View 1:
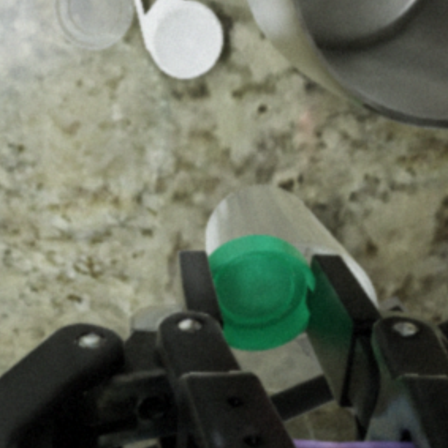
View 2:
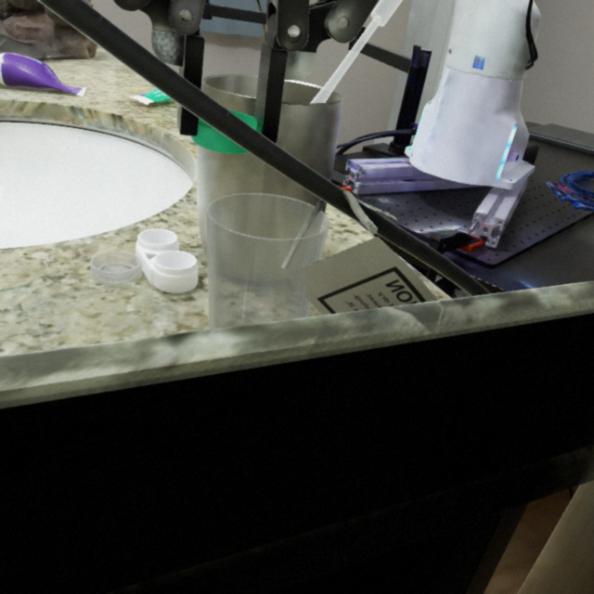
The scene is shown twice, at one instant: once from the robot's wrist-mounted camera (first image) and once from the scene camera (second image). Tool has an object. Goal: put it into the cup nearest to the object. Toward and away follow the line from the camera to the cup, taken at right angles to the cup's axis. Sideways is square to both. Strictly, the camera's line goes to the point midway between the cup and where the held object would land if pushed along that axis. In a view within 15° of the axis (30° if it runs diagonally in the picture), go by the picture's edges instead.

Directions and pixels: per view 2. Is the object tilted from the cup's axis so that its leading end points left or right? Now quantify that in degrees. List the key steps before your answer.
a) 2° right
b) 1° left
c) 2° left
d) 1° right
Leading end at (225, 141)
10 mm back along its center line: (228, 118)
If it were straight, that would be at (227, 118)
The difference has a component of 1.0 px right
At about 2.38 px/mm, that's 1.0 / 2.38 = 0.4 mm
Its tail end leans asin(0.4 / 10) = 2° that way, so its leading end points left
=> c

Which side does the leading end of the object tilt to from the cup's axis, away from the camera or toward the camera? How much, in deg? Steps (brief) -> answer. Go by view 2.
If it were straight, the object would be seen about 75° from end-on
It's seen about 70° from end-on
Its tail end leans 75 - 70 = 5° toward the camera, so its leading end points away from the camera
=> 5° away

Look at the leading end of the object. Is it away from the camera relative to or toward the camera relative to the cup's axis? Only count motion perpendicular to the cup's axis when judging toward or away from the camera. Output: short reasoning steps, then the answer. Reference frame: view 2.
View 2: leading end at (225, 141), cup at (268, 214)
View 1: leading end at (252, 284), cup at (291, 321)
Let g be the gap along the axis, d the offset away from view 2's camera, and s the offset to the right in view 2
s ≈ -20.9 mm
In view 2 it looks 29.1 mm out along the axis: 0.93 g + 0.36 d + 0.02 s = 29.1
In view 1 it looks -12.4 mm out along the axis: 0.5 g - 0.71 d + 0.49 s = -12.4
Solving: g = 24.0 mm, d = 20.0 mm
=> away

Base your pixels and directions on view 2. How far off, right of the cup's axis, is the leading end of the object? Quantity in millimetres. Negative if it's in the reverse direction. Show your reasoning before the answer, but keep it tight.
Leading end at (225, 141), cup at (268, 214)
Gap along the axis ≈ 23.9 mm
Pushed straight in, it lands at (222, 194)
Its miss has a component of 47.5 px left
Scale that way ≈ 2.27 px/mm
Offset = 47.5 / 2.27 = 20.9 mm
=> -20.9
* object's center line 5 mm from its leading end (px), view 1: (255, 294)
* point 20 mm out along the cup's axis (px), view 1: (304, 355)
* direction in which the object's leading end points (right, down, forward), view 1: [0.02, -0.47, 0.88]
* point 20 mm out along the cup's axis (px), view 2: (273, 168)
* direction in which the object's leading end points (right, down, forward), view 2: [-0.17, 0.81, 0.56]
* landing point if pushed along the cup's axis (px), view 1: (242, 250)

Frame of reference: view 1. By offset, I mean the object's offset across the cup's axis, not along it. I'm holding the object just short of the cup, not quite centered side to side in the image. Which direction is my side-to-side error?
Leftward.

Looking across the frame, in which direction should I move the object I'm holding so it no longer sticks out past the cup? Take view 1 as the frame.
To the right.
